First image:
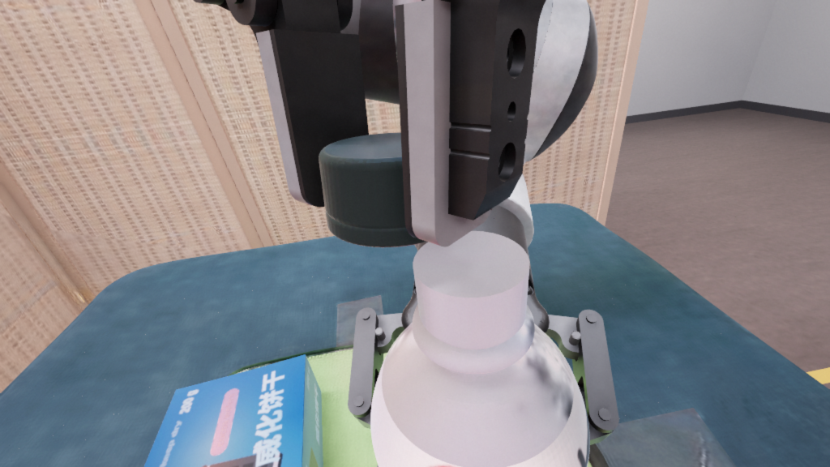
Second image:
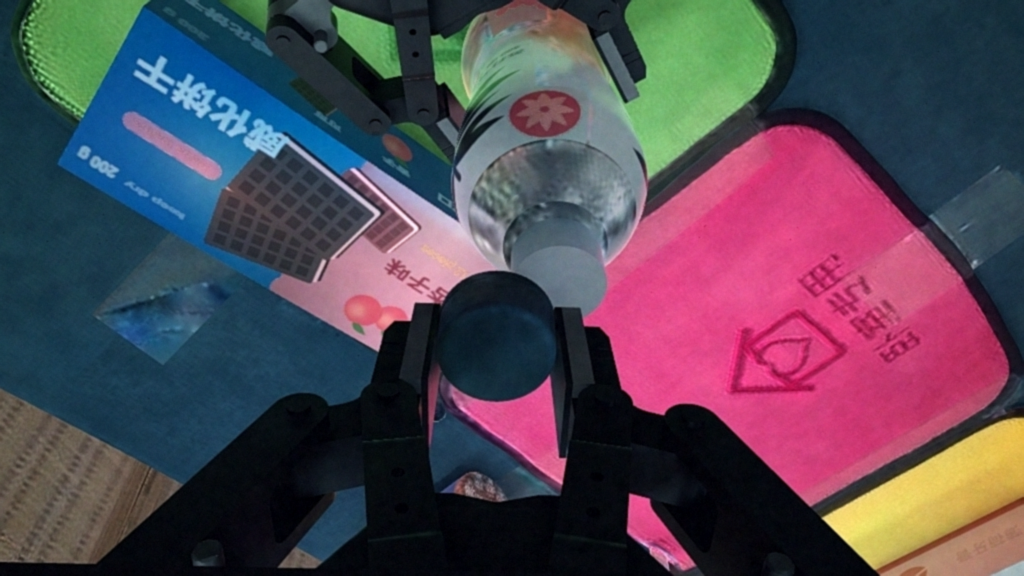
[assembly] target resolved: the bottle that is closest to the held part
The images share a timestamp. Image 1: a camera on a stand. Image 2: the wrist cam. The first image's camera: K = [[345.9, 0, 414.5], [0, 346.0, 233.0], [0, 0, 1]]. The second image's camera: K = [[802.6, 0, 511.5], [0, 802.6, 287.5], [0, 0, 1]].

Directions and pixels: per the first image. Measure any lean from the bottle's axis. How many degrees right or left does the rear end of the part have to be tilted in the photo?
2.8° left.

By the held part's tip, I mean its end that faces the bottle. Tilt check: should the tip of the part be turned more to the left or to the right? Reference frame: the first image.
right

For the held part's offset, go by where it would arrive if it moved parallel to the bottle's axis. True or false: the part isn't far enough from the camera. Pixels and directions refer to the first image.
False

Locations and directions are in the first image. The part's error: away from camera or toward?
Away from the camera.

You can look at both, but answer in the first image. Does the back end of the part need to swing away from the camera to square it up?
No

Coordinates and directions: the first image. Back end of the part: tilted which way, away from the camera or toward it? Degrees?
Away from the camera, 4.0°

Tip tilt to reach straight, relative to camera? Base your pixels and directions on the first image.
4.0° away from the camera.

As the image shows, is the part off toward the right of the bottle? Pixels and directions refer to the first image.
No

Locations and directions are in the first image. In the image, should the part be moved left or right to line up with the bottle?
Right
